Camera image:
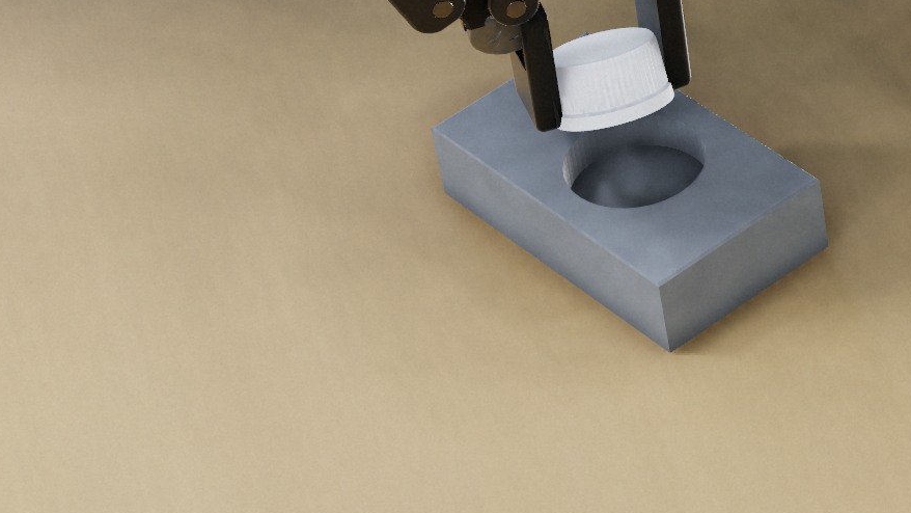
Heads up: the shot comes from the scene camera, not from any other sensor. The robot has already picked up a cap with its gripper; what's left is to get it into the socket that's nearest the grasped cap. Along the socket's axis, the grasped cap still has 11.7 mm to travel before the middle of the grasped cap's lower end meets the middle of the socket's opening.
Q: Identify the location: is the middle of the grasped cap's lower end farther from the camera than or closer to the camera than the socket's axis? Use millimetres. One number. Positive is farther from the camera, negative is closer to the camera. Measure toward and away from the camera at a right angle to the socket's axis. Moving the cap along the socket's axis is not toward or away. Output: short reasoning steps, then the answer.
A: Leading end at (614, 109), socket at (634, 160)
Gap along the axis ≈ 11.7 mm
Pushed straight in, it lands at (620, 145)
Its miss has a component of 17.4 px farther from the camera
Scale that way ≈ 2.5 px/mm
Offset = 17.4 / 2.5 = 7.0 mm
=> 7.0
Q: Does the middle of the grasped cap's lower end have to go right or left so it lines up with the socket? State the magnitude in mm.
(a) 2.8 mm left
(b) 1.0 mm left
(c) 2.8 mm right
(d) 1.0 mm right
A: c
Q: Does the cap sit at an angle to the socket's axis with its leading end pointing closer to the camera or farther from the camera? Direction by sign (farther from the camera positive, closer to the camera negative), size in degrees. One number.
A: -24
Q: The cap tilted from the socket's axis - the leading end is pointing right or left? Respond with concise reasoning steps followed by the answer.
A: Leading end at (614, 109)
10 mm back along its center line: (604, 72)
If it were straight, that would be at (608, 79)
The difference has a component of 3.1 px left
At about 3.99 px/mm, that's 3.1 / 3.99 = 0.8 mm
Its rear end leans asin(0.8 / 10) = 5° that way, so its leading end points right
=> right
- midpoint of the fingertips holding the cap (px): (604, 90)
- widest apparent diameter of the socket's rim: 144 px
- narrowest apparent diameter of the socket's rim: 91 px
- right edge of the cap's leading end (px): (674, 94)
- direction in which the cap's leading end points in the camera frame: [0.25, 0.93, 0.28]
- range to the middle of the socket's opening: 97.0 cm
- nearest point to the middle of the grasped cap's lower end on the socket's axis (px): (628, 125)
